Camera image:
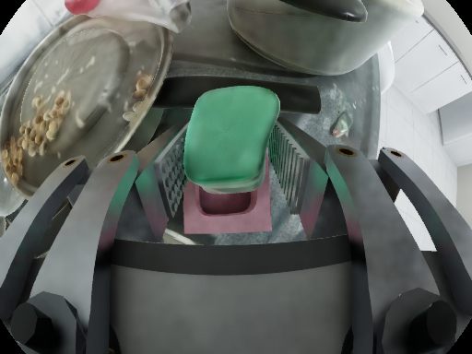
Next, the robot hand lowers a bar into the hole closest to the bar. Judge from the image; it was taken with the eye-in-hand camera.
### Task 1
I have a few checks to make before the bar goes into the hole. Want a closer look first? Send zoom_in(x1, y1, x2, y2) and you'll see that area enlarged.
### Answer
zoom_in(170, 80, 340, 250)
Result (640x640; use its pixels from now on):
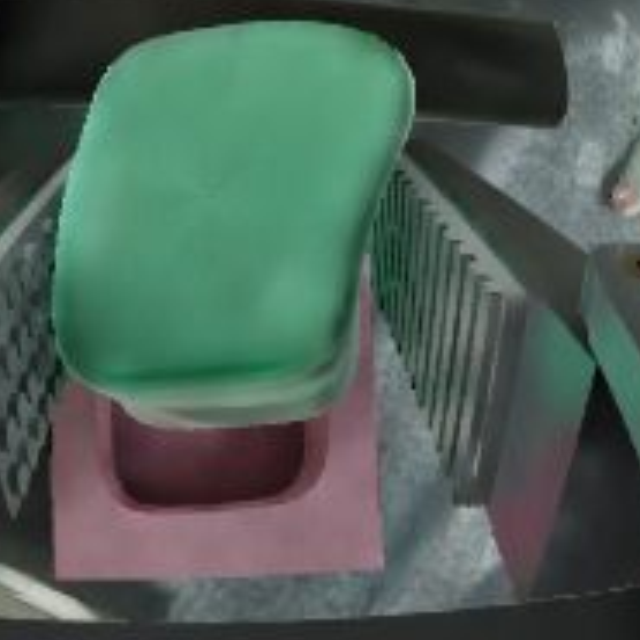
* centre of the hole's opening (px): (214, 375)
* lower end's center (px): (235, 282)
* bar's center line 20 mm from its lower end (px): (234, 249)
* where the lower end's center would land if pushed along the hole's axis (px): (228, 309)
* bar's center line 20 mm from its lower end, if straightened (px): (246, 244)

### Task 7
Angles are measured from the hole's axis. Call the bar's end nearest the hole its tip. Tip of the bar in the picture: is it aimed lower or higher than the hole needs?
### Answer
higher

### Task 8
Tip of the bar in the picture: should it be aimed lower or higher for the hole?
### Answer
lower

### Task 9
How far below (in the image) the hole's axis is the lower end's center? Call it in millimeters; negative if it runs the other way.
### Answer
-12.5

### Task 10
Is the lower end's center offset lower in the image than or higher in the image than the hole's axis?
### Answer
higher

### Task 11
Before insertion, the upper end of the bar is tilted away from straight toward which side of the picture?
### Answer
Left

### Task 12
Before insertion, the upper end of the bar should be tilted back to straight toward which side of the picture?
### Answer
Right
